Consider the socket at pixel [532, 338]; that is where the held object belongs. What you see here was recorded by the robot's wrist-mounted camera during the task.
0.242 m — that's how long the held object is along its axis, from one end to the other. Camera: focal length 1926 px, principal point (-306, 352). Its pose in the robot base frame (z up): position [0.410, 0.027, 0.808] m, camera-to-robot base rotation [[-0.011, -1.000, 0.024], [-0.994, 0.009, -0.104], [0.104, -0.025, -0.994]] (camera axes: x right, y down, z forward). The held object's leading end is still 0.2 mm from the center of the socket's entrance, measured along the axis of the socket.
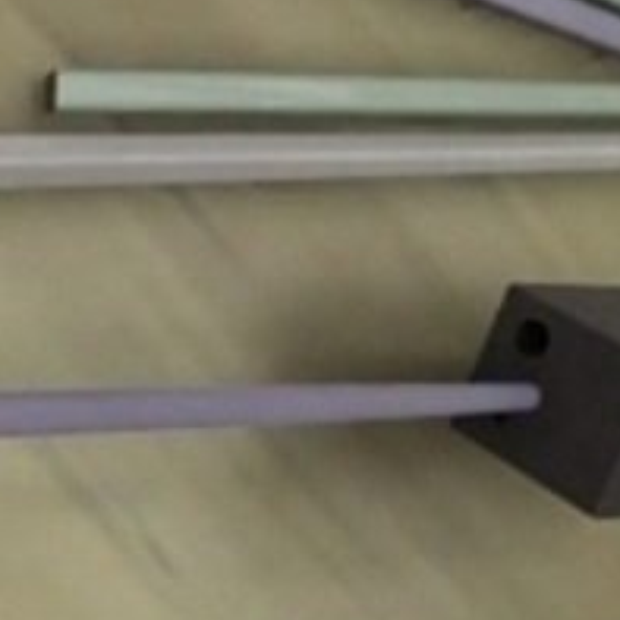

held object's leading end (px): (531, 396)
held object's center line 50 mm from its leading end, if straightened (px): (293, 399)
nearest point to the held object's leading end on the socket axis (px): (531, 338)
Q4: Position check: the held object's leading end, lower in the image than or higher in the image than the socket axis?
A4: lower
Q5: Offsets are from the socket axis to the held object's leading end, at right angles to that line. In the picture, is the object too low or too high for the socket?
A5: It's too low in the picture.
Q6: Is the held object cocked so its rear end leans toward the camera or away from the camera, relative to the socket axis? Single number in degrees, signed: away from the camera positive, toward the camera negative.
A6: 4
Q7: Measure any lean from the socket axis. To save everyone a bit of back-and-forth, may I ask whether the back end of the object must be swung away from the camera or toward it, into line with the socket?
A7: Toward
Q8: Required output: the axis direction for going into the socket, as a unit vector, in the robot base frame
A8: [0.00, -0.92, -0.40]
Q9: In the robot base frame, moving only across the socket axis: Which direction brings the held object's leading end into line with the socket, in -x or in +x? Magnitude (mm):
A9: +x, 9 mm
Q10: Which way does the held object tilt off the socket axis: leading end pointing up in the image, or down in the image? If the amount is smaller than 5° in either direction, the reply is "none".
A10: none
